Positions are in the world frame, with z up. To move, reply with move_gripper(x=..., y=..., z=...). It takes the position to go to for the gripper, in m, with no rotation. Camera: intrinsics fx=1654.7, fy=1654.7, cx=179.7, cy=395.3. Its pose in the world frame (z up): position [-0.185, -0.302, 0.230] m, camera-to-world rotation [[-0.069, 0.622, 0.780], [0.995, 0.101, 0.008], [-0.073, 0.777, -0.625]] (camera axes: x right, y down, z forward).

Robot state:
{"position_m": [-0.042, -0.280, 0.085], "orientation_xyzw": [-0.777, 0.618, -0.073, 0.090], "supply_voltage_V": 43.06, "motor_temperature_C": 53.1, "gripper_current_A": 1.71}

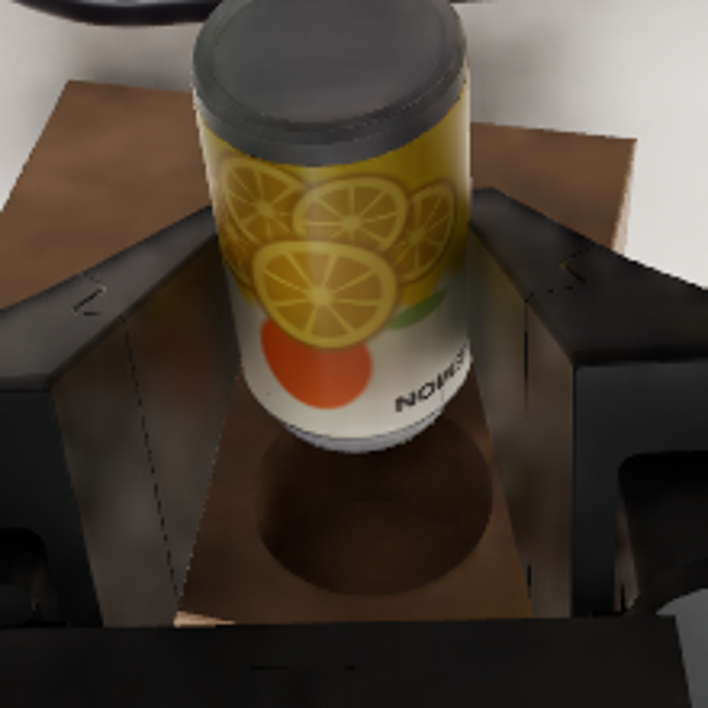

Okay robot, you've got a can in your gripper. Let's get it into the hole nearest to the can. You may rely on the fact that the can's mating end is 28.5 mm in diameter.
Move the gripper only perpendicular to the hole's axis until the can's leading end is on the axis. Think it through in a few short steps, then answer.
Now at [-0.042, -0.280, 0.085]
Move by [0.000, 0.000, -0.004]
x: -0.042 + 0.000 = -0.042
y: -0.280 + 0.000 = -0.280
z: 0.085 - 0.004 = 0.081
So: move_gripper(x=-0.042, y=-0.280, z=0.081)
